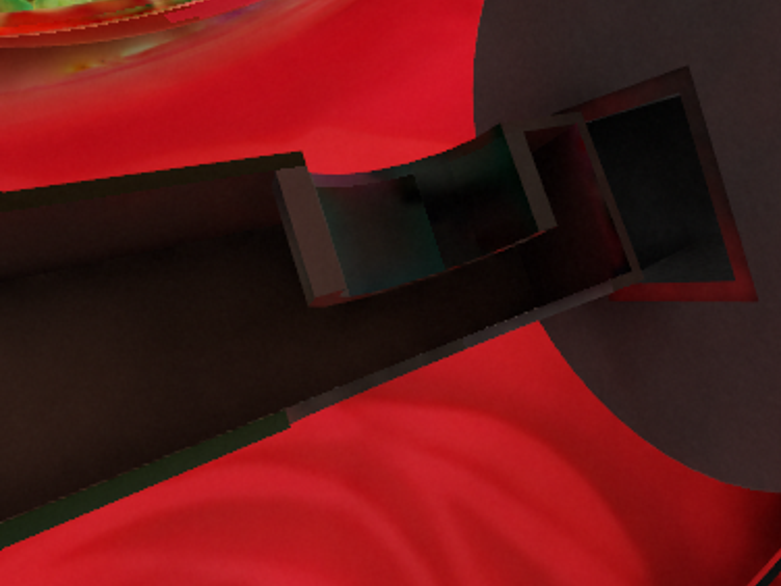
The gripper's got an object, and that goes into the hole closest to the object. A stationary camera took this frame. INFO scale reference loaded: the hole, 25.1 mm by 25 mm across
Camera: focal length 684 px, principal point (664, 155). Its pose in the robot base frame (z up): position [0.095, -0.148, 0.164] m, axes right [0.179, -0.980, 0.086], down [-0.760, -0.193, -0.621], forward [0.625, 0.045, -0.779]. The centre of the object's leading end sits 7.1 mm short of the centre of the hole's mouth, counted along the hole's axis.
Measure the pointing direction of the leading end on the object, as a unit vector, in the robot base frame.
[0.69, -0.58, -0.43]
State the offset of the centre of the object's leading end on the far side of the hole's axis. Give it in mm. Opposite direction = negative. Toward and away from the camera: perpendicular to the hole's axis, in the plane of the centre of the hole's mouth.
10
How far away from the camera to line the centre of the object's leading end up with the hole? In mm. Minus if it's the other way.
-10
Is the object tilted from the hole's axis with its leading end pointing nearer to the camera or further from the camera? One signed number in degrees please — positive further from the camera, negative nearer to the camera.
5
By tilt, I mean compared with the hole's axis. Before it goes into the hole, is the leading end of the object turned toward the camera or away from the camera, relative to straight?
away
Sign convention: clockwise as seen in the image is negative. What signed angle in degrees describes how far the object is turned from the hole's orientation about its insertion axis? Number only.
11
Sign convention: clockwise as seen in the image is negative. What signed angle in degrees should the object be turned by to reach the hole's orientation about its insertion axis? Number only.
-11
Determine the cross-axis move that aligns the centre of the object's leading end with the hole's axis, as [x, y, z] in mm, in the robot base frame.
[-2.4, -7.0, 7.6]
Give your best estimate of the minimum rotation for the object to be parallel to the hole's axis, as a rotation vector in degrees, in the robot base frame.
[-4, -6, 1]
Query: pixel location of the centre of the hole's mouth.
(644, 198)
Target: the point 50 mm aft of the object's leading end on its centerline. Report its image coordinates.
(134, 343)
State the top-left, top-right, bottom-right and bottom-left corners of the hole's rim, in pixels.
(566, 128), (679, 92), (735, 281), (615, 284)
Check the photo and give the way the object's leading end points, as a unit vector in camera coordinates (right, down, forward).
[0.66, -0.15, 0.74]
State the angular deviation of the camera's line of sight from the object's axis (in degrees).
52°
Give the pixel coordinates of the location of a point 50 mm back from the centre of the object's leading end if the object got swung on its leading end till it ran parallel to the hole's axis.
(142, 390)
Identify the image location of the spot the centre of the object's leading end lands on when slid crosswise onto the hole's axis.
(606, 214)
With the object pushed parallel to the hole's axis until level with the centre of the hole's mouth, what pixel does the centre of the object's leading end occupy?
(598, 205)
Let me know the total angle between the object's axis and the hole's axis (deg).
7°
